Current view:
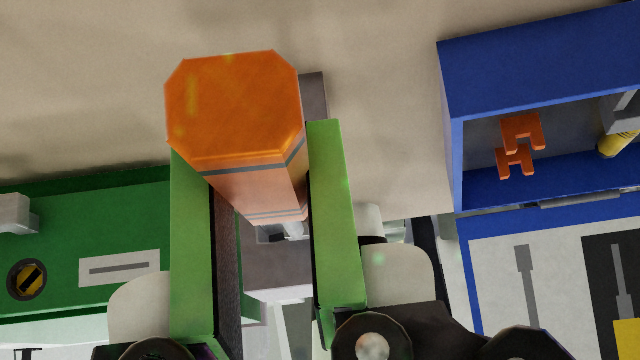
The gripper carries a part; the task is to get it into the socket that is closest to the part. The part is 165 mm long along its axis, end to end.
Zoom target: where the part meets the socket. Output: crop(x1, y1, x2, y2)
crop(210, 170, 380, 340)
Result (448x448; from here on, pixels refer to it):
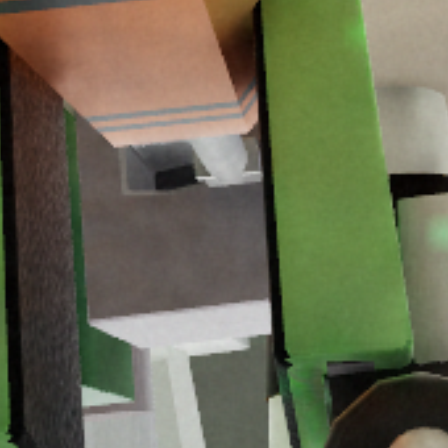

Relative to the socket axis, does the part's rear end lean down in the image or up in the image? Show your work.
Leading end at (235, 178)
50 mm back along its center line: (213, 134)
If it were straight, that would be at (184, 100)
The difference has a component of 34.2 px down in the image
At about 7.91 px/mm, that's 34.2 / 7.91 = 4.3 mm
Its rear end leans asin(4.3 / 50) = 5° that way, so its leading end points up in the image
So: Down

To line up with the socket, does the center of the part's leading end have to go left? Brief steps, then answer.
Leading end at (235, 178), socket at (165, 160)
Gap along the axis ≈ 0.6 mm
Pushed straight in, it lands at (236, 178)
Its miss has a component of 71.2 px right
Scale that way ≈ 6.35 px/mm
Offset = 71.2 / 6.35 = 11.2 mm
So: Yes

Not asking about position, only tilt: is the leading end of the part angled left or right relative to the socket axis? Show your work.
Leading end at (235, 178)
50 mm back along its center line: (213, 134)
If it were straight, that would be at (184, 100)
The difference has a component of 29.4 px right
At about 8.03 px/mm, that's 29.4 / 8.03 = 3.7 mm
Its rear end leans asin(3.7 / 50) = 4° that way, so its leading end points left
So: Left

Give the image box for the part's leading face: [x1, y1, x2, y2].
[206, 168, 265, 187]

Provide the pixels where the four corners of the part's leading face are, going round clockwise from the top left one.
(206, 174), (264, 168), (265, 181), (207, 187)

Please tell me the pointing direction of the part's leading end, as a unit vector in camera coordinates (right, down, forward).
[0.02, 0.20, 0.98]

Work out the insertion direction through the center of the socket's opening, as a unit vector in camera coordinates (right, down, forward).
[0.09, 0.29, 0.95]

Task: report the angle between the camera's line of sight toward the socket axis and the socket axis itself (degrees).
15

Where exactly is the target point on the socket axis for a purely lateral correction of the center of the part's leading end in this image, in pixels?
(164, 159)
